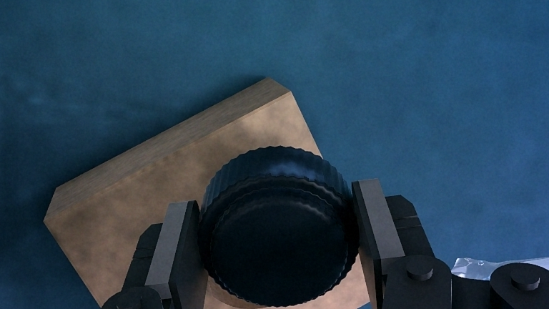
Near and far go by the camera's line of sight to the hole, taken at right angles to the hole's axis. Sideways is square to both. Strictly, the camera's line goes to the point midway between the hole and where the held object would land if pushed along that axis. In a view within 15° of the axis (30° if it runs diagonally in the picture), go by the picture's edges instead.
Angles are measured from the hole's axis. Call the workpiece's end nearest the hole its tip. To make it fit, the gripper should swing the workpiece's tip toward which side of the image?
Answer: Left

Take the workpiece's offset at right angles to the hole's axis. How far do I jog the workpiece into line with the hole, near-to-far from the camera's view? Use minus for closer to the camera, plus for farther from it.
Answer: +22.9 mm

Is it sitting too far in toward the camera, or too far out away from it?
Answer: Too far in toward the camera

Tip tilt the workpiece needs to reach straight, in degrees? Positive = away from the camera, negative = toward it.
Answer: +7°
